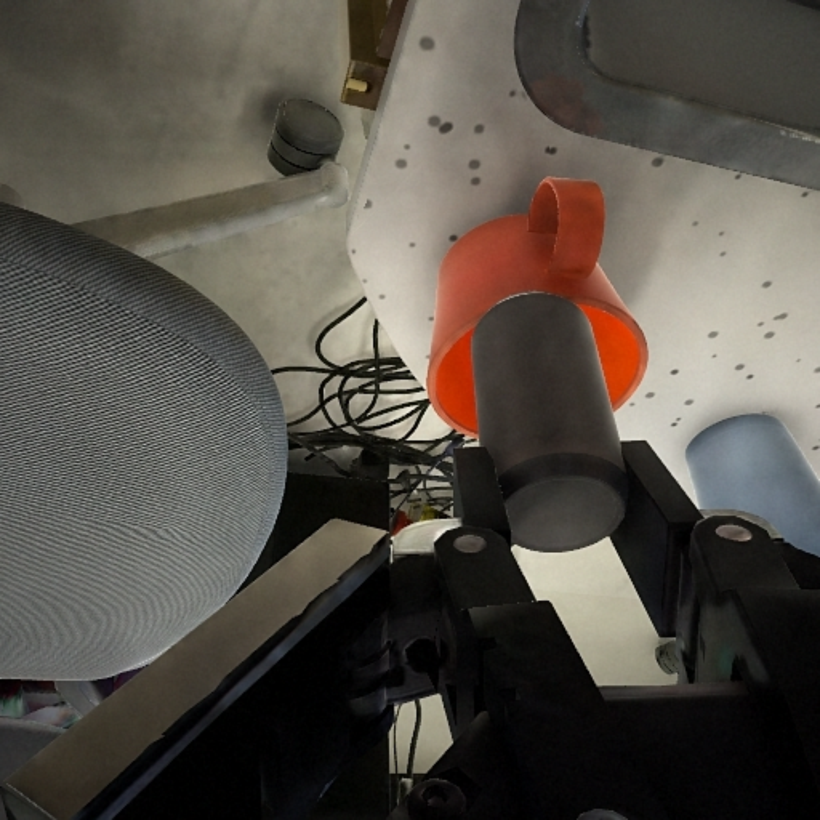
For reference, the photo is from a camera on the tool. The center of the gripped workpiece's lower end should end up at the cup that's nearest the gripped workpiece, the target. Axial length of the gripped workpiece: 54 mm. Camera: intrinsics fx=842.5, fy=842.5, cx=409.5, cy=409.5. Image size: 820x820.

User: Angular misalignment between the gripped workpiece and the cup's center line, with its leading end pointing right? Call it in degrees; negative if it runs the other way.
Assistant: 2
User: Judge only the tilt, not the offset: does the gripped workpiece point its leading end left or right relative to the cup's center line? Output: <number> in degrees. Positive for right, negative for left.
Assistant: 2
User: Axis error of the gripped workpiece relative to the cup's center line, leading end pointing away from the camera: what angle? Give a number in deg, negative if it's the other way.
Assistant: 7
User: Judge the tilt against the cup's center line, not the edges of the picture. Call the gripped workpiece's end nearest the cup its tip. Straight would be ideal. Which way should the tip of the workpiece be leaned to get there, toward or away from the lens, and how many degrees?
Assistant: Toward the lens, 7°
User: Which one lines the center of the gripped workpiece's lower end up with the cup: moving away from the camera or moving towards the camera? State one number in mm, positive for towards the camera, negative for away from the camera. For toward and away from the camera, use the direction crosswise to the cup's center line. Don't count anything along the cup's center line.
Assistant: -26.9
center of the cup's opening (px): [537, 378]
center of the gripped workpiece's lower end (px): [529, 331]
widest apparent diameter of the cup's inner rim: 207 px
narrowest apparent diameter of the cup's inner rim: 131 px
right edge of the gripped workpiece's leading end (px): [583, 320]
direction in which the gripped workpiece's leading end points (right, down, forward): [-0.01, -0.71, 0.71]
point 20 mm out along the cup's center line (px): [551, 439]
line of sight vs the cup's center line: 50 deg
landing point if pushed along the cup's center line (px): [523, 307]
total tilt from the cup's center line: 7 deg
